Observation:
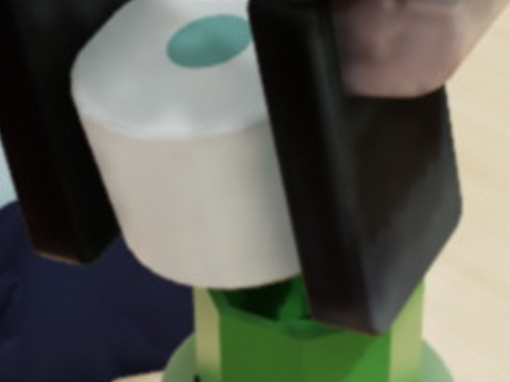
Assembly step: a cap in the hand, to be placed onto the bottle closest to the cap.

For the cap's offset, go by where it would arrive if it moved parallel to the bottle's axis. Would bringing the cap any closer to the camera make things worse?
No

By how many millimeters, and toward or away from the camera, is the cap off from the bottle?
4.2 mm away from the camera.

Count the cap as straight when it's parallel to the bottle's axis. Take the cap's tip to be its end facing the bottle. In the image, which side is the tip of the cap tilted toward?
Right

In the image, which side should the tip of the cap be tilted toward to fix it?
Left

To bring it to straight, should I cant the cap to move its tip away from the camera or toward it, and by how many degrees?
Tip toward the camera, 3°

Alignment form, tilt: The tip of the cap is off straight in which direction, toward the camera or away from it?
The tip is off straight by 3° away from the camera.

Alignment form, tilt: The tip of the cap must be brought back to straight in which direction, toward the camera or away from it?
The tip must be brought back 3° toward the camera.

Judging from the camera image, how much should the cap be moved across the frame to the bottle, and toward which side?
5.4 mm toward the right
